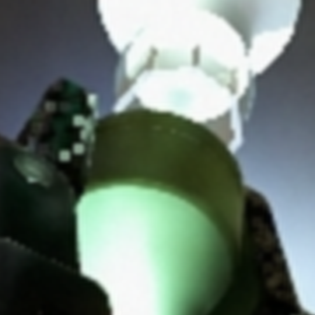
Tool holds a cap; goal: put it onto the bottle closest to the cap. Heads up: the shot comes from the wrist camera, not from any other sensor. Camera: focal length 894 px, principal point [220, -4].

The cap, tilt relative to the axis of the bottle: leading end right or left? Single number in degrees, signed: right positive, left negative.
0.3
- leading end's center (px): [150, 188]
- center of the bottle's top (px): [178, 125]
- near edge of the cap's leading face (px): [164, 109]
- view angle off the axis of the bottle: 28.1°
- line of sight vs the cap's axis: 37.4°
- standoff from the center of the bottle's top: 21 mm
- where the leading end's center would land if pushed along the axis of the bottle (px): [163, 123]
